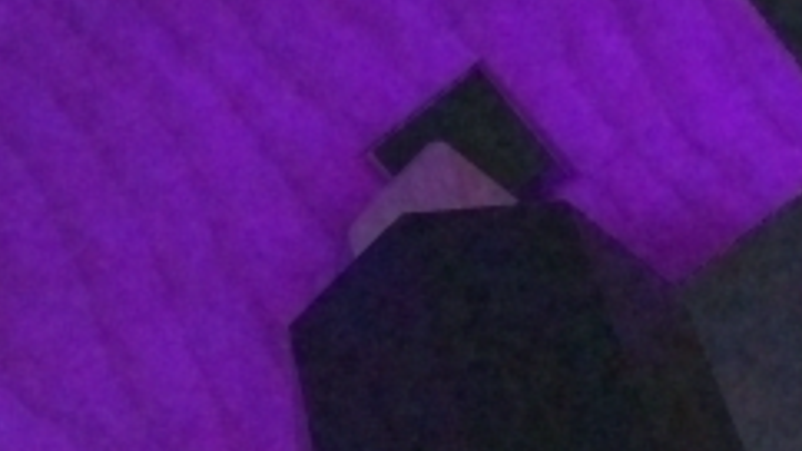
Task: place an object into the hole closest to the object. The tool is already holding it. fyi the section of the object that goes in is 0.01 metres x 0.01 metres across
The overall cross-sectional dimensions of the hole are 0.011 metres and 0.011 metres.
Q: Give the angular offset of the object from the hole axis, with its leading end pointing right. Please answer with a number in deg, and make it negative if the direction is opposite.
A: 0.0
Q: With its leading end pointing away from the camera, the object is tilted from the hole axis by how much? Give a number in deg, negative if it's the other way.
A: -10.8
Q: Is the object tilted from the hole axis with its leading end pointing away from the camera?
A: No
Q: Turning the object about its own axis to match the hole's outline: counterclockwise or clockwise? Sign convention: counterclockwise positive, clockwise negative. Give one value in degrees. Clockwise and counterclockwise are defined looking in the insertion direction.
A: -9.3
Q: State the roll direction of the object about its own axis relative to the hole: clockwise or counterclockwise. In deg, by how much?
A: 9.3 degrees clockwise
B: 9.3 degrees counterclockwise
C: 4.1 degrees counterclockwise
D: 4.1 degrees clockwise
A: B
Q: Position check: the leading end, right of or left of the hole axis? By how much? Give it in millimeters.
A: 3 mm left
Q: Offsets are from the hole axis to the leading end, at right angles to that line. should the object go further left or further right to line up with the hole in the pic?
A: further right
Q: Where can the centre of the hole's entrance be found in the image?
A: (466, 169)
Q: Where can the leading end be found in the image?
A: (434, 197)
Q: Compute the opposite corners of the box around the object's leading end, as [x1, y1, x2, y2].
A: [357, 129, 511, 264]
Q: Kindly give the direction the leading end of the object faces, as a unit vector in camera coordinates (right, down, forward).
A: [-0.21, -0.53, 0.82]
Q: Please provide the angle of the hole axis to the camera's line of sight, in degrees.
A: 19.3
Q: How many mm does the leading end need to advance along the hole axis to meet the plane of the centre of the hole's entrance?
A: 4 mm
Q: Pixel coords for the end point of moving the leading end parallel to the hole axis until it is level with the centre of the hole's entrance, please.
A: (430, 182)
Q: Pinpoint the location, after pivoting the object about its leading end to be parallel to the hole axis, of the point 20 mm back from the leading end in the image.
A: (462, 293)
